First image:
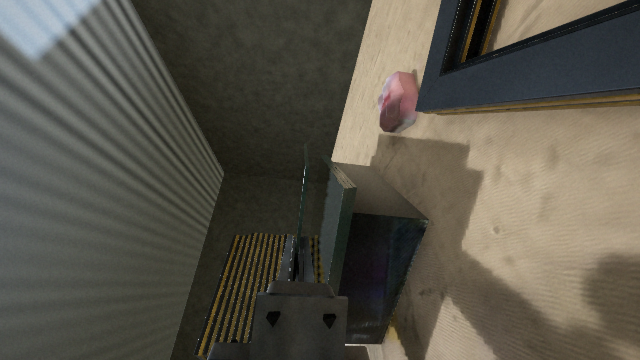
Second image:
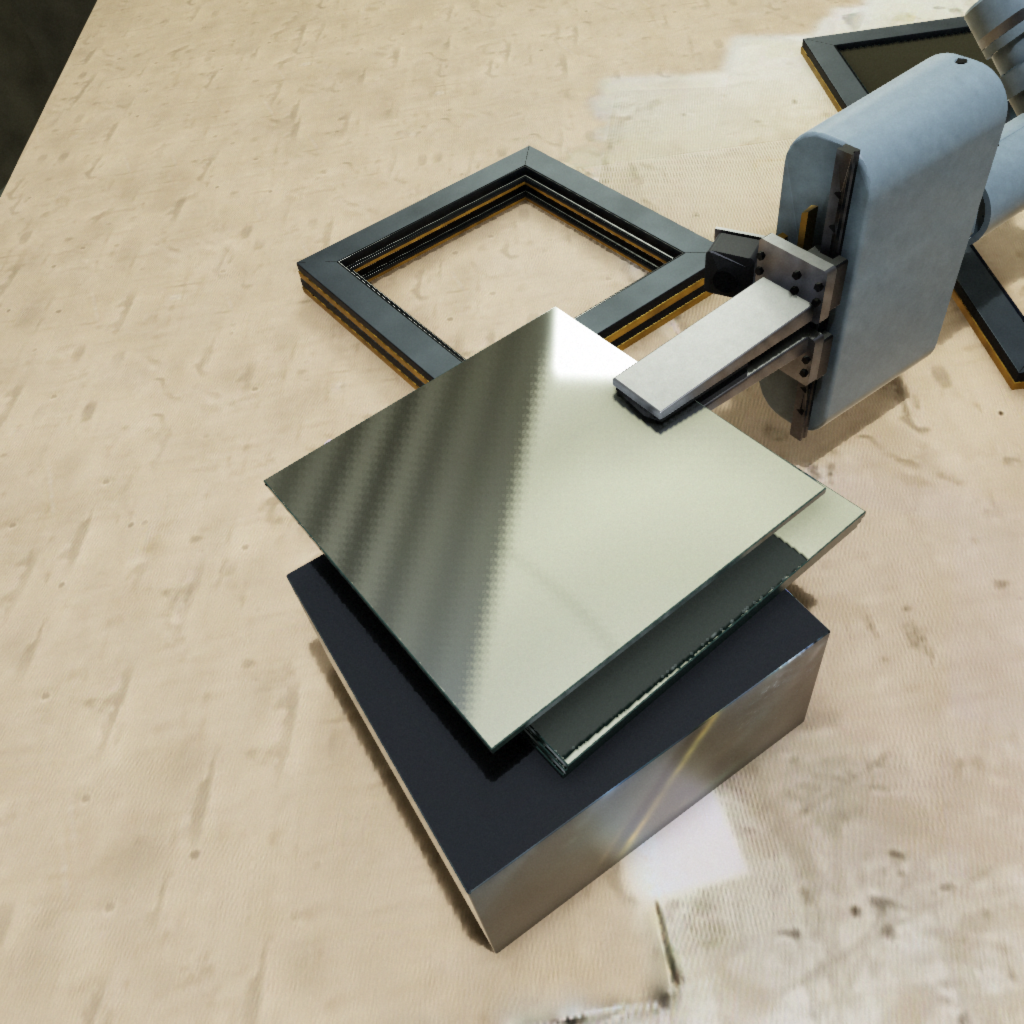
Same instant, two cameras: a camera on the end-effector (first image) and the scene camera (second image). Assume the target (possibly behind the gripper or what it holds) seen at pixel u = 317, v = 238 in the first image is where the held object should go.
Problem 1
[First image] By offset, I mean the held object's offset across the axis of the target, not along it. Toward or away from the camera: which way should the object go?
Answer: Toward the camera
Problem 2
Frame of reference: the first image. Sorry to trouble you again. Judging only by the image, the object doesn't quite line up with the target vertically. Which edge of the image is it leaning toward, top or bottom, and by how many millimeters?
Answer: Top, 17.1 mm
